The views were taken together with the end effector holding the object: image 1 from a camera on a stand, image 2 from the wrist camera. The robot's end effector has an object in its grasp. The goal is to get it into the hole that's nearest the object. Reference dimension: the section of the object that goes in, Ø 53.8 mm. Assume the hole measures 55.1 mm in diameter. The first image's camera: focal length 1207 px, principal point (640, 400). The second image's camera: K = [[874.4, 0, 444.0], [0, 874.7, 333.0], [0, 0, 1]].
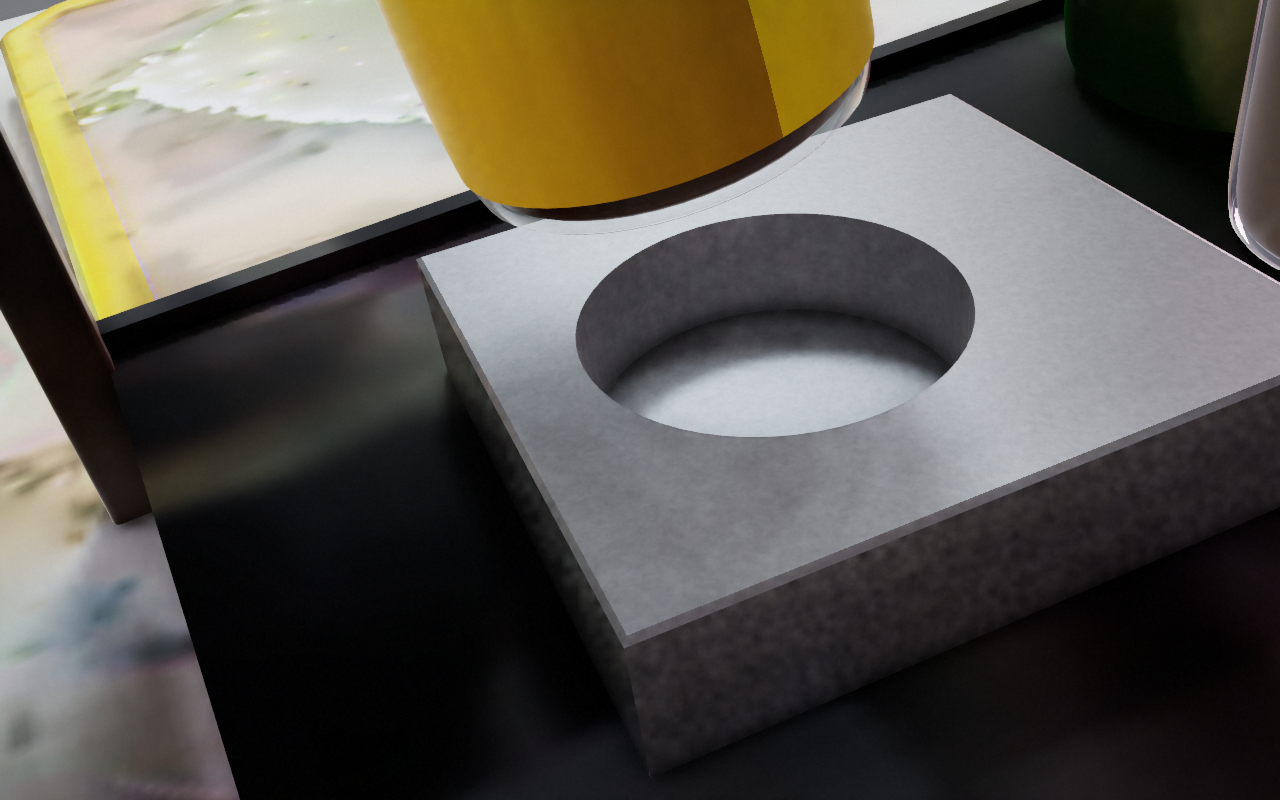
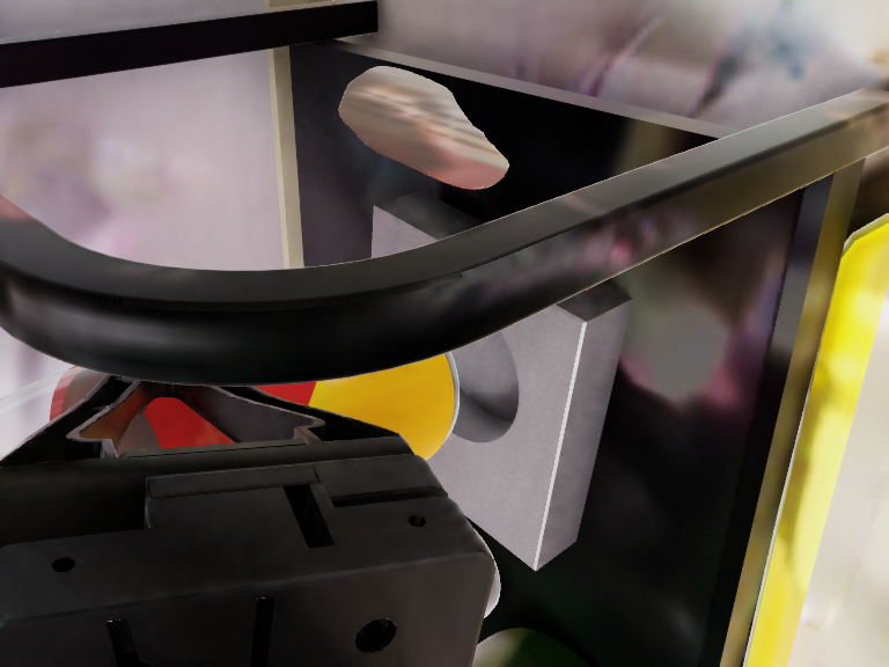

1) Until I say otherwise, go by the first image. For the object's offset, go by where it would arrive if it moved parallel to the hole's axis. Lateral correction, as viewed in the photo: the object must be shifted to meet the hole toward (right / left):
Right
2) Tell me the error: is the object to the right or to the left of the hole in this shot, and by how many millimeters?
To the left, 10.5 millimeters
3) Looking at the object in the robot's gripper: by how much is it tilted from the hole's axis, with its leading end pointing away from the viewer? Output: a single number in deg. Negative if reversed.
0
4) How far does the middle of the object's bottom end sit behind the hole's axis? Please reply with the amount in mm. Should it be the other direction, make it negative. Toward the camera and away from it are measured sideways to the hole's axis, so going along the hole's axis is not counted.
-1.2
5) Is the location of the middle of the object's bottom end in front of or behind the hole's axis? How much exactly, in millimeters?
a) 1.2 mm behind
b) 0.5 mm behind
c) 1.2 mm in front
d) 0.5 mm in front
c
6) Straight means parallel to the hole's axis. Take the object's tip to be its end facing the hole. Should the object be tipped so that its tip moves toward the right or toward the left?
Its tip should move toward the left.
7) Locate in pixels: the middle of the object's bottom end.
(671, 129)
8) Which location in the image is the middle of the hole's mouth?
(770, 311)
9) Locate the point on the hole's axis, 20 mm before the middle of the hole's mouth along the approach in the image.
(760, 182)
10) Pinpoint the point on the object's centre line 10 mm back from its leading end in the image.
(647, 55)
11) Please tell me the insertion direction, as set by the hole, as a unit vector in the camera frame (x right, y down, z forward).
[0.13, 0.79, 0.60]
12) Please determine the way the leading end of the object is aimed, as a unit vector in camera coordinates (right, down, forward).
[0.31, 0.76, 0.57]
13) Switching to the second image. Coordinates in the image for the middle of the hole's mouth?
(457, 366)
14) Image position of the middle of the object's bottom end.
(398, 376)
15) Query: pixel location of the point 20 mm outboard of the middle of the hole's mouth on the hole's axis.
(412, 388)
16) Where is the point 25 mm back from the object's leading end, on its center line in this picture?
(338, 397)
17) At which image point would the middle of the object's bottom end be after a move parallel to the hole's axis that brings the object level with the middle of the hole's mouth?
(466, 344)
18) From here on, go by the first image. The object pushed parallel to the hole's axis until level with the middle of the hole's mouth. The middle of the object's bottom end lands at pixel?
(695, 323)
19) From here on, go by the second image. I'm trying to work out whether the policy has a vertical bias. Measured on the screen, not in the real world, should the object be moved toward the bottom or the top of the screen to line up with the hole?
Bottom
